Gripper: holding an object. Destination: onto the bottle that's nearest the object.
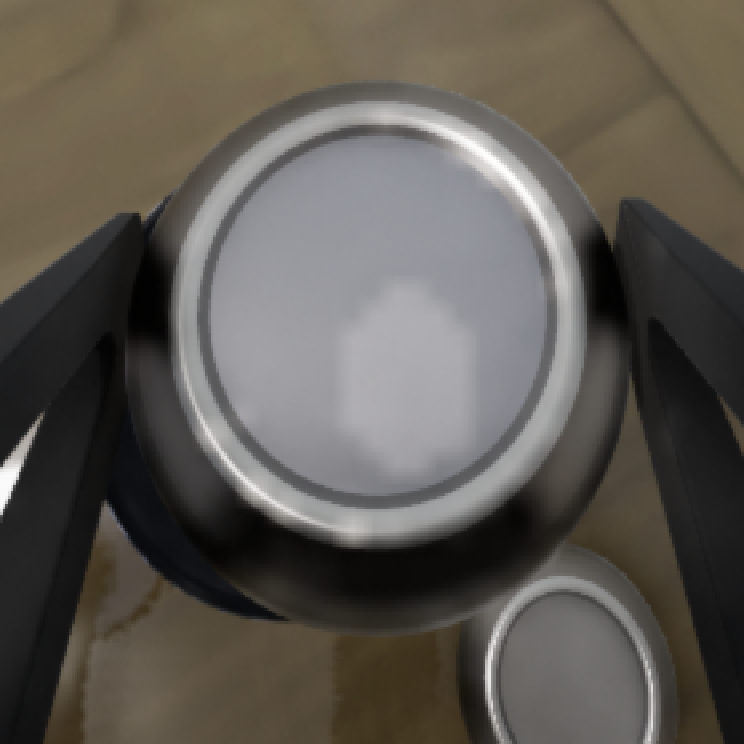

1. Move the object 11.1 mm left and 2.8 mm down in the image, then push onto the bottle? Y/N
No. Swing the object's tail end 6.2° down in the image, pivoting on its leading end. Then make that move, and guide it straight on.
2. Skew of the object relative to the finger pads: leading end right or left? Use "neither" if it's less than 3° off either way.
neither
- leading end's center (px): (378, 316)
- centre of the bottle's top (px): (298, 344)
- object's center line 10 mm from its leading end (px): (378, 295)
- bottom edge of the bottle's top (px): (284, 627)
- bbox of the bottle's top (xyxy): [80, 135, 512, 624]
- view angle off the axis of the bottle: 7.6°
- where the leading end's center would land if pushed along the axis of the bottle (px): (378, 322)
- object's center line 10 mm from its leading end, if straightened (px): (377, 305)
